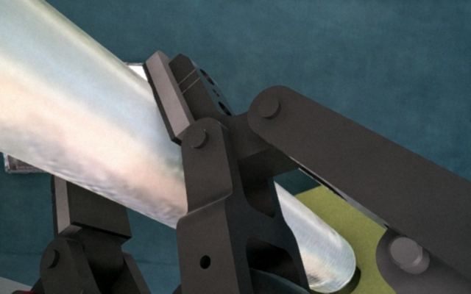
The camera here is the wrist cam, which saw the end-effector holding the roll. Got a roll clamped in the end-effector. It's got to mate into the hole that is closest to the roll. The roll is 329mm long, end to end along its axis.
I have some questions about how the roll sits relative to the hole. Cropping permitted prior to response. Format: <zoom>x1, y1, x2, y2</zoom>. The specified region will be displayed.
<zoom>260, 164, 390, 294</zoom>
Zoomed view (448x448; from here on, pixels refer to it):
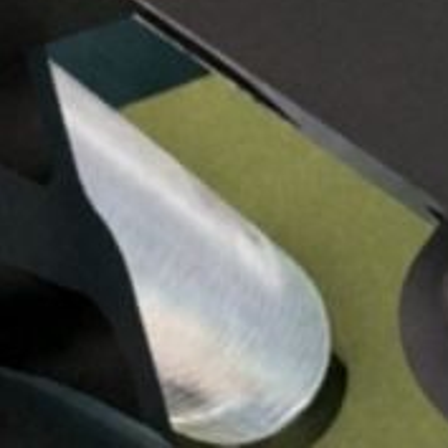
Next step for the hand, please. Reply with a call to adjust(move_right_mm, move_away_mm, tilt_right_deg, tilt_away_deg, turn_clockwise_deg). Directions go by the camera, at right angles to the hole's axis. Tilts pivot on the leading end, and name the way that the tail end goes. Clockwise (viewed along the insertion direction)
adjust(-1.3, -1.3, 15, 1, 0)
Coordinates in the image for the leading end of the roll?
(234,342)
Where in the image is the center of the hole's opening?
(236,364)
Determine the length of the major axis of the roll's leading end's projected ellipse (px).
200 px
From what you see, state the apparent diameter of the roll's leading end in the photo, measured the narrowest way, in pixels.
187 px
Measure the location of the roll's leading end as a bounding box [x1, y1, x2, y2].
[144, 246, 332, 444]
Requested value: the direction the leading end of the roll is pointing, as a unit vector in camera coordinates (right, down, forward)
[0.57, 0.45, 0.69]
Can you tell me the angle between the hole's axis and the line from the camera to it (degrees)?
22°
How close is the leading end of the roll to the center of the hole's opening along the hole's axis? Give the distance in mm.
5.8 mm
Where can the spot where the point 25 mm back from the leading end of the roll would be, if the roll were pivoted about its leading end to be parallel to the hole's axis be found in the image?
(208,284)
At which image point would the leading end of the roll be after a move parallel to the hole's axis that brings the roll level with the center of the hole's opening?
(240,354)
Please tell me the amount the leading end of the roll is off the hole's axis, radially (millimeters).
1.9 mm
